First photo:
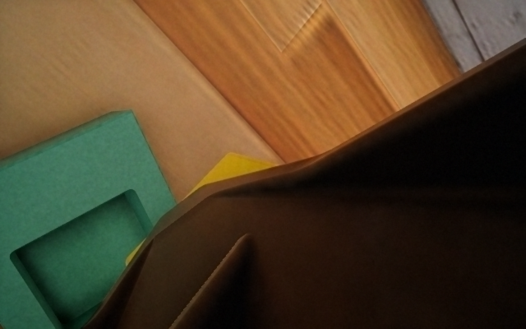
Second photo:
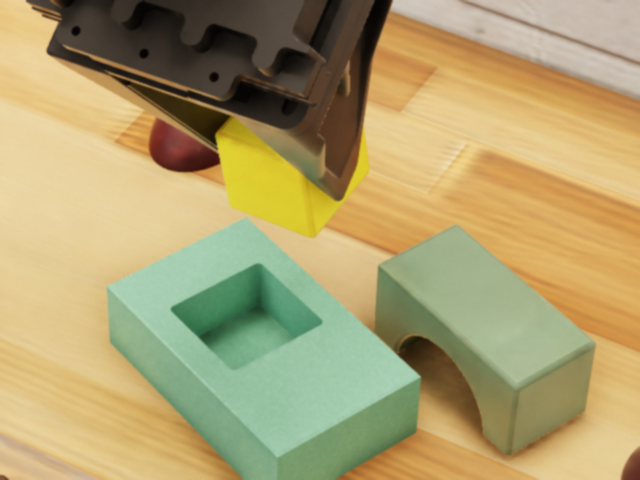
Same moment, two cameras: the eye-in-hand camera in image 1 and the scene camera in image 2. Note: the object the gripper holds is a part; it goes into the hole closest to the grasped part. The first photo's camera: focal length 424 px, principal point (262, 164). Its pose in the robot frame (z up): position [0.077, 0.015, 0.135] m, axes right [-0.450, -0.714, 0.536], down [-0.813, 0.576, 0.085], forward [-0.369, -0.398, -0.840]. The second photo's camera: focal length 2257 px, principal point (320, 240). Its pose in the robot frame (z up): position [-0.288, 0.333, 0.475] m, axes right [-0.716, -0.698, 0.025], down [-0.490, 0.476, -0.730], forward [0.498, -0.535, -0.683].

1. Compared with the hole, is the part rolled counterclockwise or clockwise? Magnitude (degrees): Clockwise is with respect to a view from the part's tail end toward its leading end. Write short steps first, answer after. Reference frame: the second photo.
Across its leading end, its midline runs from (257, 174) to (343, 206)
Matched to the hole, that would run from (269, 164) to (331, 216)
So it's rolled about 19° counterclockwise
=> 19° counterclockwise
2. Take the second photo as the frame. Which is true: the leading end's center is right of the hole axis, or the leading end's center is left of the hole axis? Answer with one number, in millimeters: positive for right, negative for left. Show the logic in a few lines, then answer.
Leading end at (300, 190), hole at (246, 315)
Gap along the axis ≈ 34.1 mm
Pushed straight in, it lands at (297, 278)
Its miss has a component of 50.8 px right
Scale that way ≈ 3.51 px/mm
Offset = 50.8 / 3.51 = 14.5 mm
=> 14.5
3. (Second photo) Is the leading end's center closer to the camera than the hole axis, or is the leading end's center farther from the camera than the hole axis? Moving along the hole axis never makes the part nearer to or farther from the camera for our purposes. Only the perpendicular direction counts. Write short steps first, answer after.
The second photo: leading end at (300, 190), hole at (246, 315)
The first photo: leading end at (224, 247), hole at (103, 268)
Let g be the gap along the axis, d the offset away from the second photo's camera, and s the offset to the right in the second photo
s ≈ 14.5 mm
In the second photo it looks 34.8 mm out along the axis: 0.71 g + 0.71 d - 0.01 s = 34.8
In the first photo it looks 11.5 mm out along the axis: 0.36 g - 0.67 d + 0.64 s = 11.5
Solving: g = 34.2 mm, d = 15.0 mm
=> Farther
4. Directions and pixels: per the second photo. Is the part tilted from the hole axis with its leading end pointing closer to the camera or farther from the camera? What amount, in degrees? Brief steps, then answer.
Leading end at (300, 190)
10 mm back along its center line: (295, 164)
If it were straight, that would be at (300, 162)
The difference has a component of 1.4 px closer to the camera
At about 2.4 px/mm, that's 1.4 / 2.4 = 0.6 mm
Its tail end leans asin(0.6 / 10) = 3° that way, so its leading end points farther from the camera
=> 3° farther
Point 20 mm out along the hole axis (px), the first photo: (123, 295)
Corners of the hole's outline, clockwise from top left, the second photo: (168, 308), (259, 261), (324, 322), (232, 371)
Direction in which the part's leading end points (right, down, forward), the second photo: [0.11, 0.68, 0.72]
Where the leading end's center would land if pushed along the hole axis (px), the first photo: (168, 216)
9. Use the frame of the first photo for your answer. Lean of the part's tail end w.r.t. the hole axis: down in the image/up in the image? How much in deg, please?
1° down
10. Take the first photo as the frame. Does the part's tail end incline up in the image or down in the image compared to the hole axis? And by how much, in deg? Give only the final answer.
1° down
